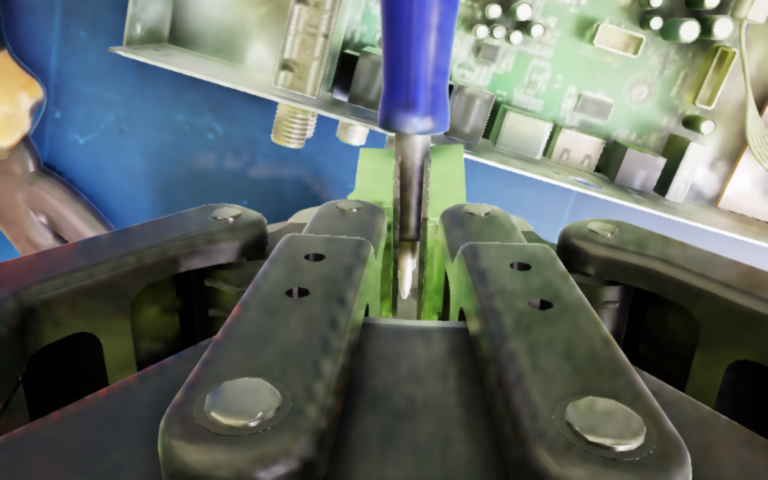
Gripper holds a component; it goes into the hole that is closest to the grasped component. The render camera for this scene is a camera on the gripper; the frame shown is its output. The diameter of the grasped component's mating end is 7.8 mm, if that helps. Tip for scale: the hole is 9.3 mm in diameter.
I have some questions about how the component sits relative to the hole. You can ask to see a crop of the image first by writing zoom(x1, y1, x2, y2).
zoom(310, 190, 480, 360)
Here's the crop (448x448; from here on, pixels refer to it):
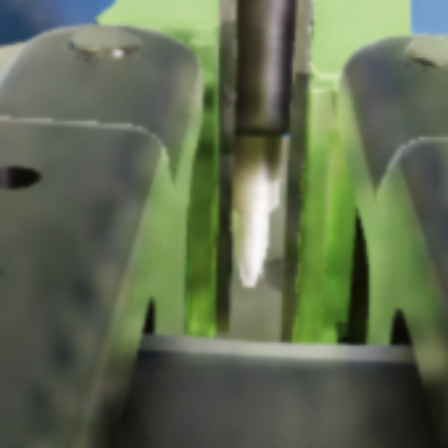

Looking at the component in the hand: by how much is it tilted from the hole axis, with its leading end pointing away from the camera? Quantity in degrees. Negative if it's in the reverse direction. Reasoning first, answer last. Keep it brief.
Leading end at (248, 284)
20 mm back along its center line: (260, 60)
If it were straight, that would be at (260, 67)
The difference has a component of 8.7 px further from the camera
At about 3.55 px/mm, that's 8.7 / 3.55 = 2.5 mm
Its back end leans asin(2.5 / 20) = 7° that way, so its leading end points nearer to the camera
Answer: -7

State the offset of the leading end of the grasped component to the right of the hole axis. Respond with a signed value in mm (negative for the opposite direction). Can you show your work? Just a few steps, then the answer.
Leading end at (248, 284), hole at (311, 275)
Gap along the axis ≈ 1.1 mm
Pushed straight in, it lands at (248, 296)
Its miss has a component of 62.1 px to the left
Scale that way ≈ 11.23 px/mm
Offset = 62.1 / 11.23 = 5.5 mm
Answer: -5.5

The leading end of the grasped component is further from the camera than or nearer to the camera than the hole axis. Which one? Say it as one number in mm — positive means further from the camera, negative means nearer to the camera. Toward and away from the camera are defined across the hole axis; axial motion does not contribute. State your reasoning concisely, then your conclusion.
Leading end at (248, 284), hole at (311, 275)
Gap along the axis ≈ 1.1 mm
Pushed straight in, it lands at (248, 296)
Its miss has a component of 24.7 px nearer to the camera
Scale that way ≈ 4.77 px/mm
Offset = 24.7 / 4.77 = 5.2 mm
Answer: -5.2

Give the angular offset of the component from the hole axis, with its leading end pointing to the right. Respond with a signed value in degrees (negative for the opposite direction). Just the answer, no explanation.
0

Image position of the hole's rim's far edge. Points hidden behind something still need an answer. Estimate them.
(312, 254)

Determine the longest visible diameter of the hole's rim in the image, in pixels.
104

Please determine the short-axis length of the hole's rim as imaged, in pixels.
43

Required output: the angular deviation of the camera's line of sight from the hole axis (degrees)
65

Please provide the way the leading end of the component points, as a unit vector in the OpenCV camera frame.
[-0.04, 0.97, 0.22]
